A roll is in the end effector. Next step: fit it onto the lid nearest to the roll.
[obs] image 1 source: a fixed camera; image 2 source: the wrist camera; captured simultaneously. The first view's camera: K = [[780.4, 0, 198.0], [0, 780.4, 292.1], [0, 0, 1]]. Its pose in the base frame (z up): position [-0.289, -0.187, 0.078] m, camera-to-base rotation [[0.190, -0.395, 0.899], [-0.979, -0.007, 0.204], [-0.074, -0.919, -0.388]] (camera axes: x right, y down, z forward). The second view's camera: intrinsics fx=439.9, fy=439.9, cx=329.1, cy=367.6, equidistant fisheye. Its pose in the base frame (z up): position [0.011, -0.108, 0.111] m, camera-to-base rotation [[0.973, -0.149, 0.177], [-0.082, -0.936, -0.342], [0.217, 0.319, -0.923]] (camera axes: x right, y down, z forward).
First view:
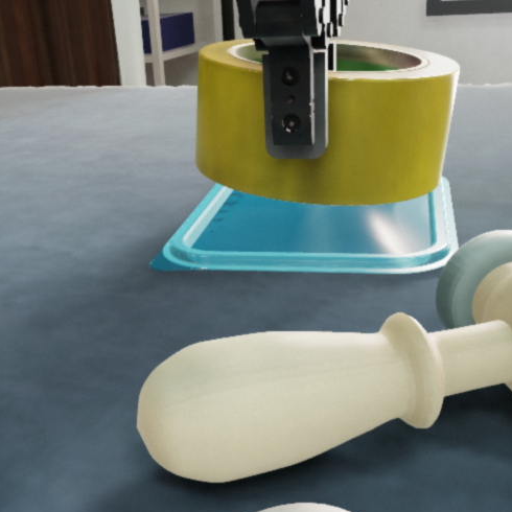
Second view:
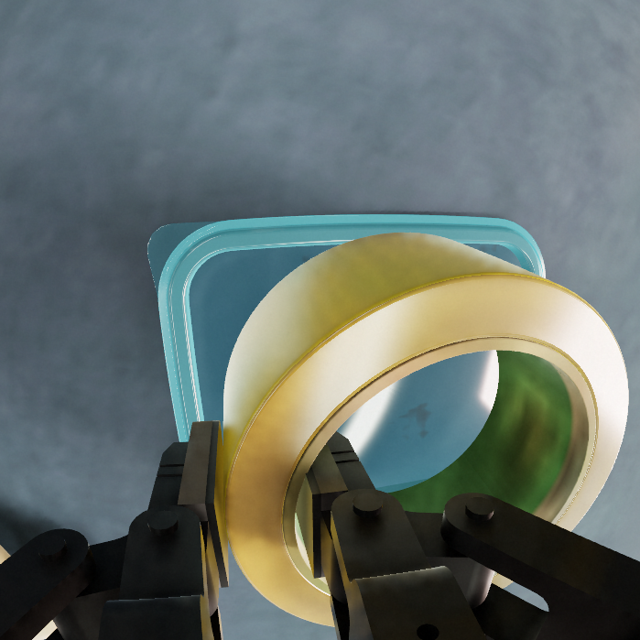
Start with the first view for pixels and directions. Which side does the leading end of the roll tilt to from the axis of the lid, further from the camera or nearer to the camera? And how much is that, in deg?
2° further
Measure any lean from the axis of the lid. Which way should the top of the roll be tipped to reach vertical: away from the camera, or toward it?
away
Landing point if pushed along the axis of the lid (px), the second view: (377, 383)
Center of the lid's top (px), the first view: (317, 203)
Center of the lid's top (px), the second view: (380, 384)
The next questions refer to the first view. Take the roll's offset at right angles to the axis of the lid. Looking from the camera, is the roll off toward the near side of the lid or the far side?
Near side
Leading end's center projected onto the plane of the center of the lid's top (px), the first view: (316, 203)
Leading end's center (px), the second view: (394, 402)
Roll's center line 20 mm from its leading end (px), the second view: (416, 437)
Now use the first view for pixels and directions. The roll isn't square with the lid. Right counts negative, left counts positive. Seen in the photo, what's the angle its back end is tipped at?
-6°
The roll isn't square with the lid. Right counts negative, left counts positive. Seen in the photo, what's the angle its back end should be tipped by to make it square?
6°
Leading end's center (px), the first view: (315, 166)
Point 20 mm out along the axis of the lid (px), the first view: (317, 159)
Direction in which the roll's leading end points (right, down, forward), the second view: [-0.20, -0.43, 0.88]
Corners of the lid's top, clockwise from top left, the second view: (159, 237), (547, 228), (518, 478), (206, 534)
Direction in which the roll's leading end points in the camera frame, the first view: [-0.03, 0.90, 0.43]
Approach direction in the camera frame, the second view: [-0.22, -0.32, 0.92]
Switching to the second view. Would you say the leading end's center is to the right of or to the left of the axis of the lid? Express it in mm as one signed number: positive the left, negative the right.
1.3
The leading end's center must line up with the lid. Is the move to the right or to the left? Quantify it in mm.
1.3 mm right
